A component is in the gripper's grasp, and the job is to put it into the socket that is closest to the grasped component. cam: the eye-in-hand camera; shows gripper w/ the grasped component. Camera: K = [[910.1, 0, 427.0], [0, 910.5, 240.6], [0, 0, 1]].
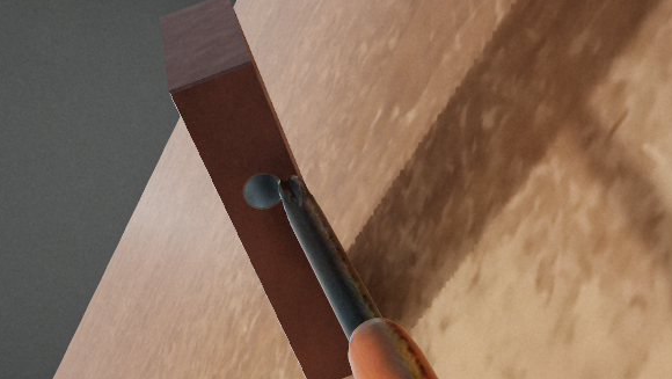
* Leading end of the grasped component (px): [288, 183]
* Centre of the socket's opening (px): [263, 191]
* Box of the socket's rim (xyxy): [245, 174, 281, 207]
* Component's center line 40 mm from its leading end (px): [379, 355]
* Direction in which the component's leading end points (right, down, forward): [-0.38, -0.54, 0.75]
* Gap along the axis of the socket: 2.1 mm
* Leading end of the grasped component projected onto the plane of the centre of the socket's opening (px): [286, 177]
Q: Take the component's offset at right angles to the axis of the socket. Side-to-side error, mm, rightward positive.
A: 3.8 mm
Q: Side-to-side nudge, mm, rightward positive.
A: -3.8 mm
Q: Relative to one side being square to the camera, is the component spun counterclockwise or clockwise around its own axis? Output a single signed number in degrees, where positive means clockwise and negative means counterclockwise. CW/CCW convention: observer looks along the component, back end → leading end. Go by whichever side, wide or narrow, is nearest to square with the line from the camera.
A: +4
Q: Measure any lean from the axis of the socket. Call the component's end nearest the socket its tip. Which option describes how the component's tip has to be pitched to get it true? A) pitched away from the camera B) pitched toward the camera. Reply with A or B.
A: A
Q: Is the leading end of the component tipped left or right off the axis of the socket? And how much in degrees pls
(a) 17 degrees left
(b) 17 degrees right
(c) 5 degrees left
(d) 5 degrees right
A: c
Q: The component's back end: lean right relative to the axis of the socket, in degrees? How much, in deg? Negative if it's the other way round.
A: +5
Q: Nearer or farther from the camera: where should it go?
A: farther
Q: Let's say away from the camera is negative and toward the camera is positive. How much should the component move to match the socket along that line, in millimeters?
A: -1.2 mm
